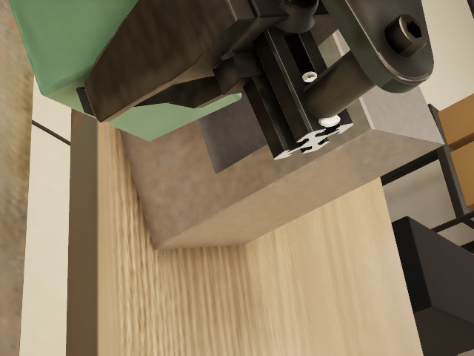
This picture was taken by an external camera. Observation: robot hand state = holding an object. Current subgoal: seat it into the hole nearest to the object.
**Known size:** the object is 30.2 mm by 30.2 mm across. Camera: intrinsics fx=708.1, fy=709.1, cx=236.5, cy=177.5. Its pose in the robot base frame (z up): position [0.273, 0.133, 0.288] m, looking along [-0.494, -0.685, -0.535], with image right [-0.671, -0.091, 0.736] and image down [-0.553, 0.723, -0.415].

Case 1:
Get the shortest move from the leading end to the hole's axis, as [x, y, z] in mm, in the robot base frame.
[-4.7, 6.8, 3.4]

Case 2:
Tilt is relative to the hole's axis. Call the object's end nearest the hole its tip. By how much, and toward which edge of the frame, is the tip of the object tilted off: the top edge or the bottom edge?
9° toward the bottom edge

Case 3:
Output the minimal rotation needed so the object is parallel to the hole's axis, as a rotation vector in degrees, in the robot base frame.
[-13, 19, -6]

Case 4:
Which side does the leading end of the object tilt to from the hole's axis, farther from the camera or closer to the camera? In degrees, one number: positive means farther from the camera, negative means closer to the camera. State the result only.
+22

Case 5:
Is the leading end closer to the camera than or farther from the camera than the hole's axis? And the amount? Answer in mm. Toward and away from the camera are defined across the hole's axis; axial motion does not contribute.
Farther, 7.8 mm

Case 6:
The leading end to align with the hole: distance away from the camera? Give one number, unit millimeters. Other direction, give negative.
-7.8
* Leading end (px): (177, 73)
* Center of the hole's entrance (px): (238, 102)
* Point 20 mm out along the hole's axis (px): (195, 93)
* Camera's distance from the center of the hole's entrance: 21.5 cm
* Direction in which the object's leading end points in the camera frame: [0.24, 0.11, 0.97]

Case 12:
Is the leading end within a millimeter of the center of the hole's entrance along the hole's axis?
No
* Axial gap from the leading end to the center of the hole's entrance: 20.3 mm
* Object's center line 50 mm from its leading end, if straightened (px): (30, 39)
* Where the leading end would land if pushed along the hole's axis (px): (221, 84)
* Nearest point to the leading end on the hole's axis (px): (194, 93)
